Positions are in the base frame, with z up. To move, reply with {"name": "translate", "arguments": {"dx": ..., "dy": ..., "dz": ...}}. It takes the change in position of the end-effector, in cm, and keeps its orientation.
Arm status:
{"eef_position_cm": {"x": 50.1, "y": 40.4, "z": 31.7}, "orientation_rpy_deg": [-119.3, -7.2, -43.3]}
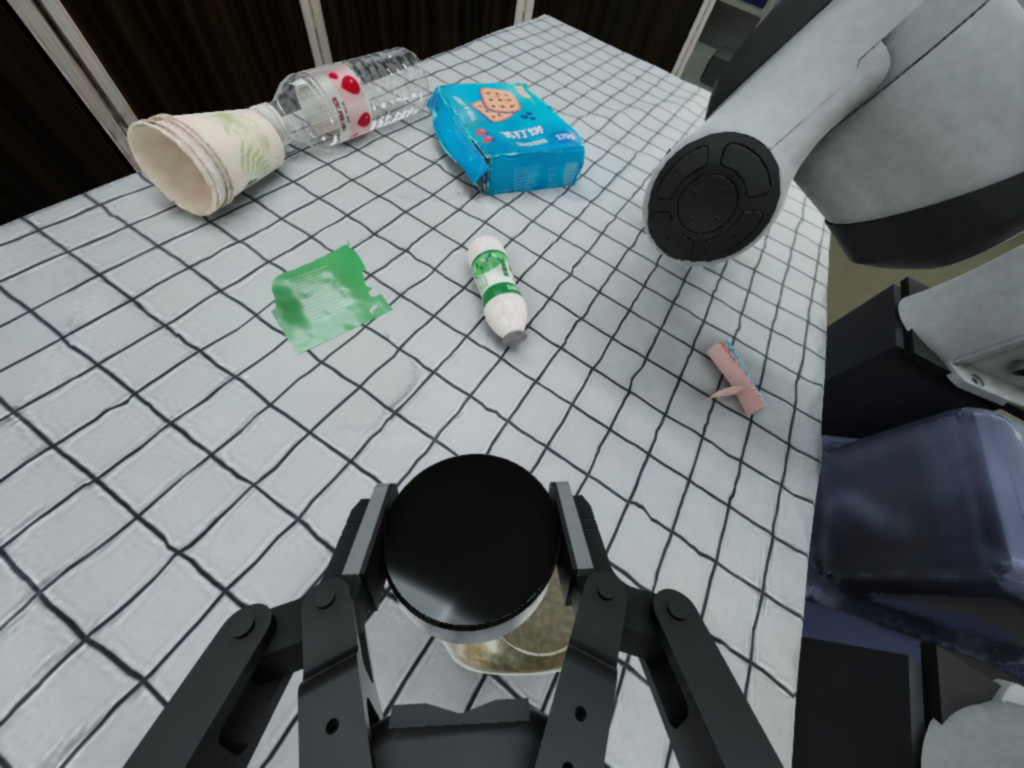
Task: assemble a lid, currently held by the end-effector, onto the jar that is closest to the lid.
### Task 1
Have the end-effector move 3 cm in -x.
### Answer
{"name": "translate", "arguments": {"dx": -3.0, "dy": 0.0, "dz": 0.0}}
